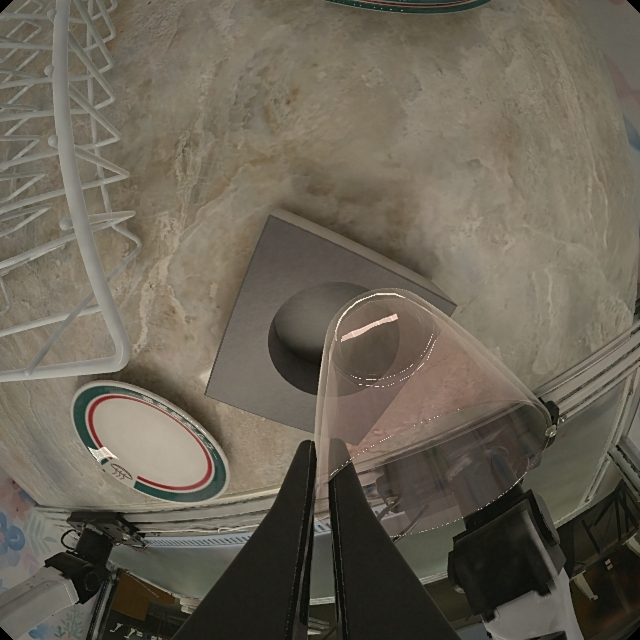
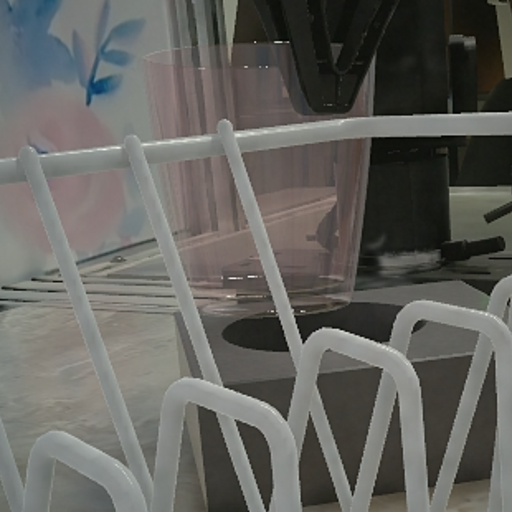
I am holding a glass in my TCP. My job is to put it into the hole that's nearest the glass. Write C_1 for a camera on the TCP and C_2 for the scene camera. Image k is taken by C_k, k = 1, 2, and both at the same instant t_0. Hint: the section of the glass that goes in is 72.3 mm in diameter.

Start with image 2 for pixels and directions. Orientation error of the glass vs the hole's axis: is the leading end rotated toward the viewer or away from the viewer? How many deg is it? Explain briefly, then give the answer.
If it were straight, the glass would be seen about 78° from end-on
It's seen about 83° from end-on
Its back end leans 83 - 78 = 5° away from the viewer, so its leading end points toward the viewer
Answer: 5° toward
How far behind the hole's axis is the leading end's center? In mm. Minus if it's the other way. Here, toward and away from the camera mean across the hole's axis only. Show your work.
Image 2: leading end at (270, 306), hole at (324, 324)
Image 1: leading end at (381, 339), hole at (334, 345)
Let g be the gap along the axis, d the offset away from image 2's camera, and s the offset to the right in image 2
s ≈ -19.1 mm
In image 2 it looks 8.3 mm out along the axis: 0.97 g + 0.23 d + 0.01 s = 8.3
In image 1 it looks 25.7 mm across the axis (right is positive): 0.75 d - 0.66 s = 25.7
Solving: g = 4.6 mm, d = 17.5 mm
Answer: 17.5
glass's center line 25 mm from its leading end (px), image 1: (394, 367)
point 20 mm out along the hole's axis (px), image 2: (320, 270)
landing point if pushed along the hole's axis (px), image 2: (271, 318)
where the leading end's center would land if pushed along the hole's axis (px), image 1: (380, 335)
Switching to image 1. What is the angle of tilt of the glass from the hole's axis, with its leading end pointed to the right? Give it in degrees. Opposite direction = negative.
-1
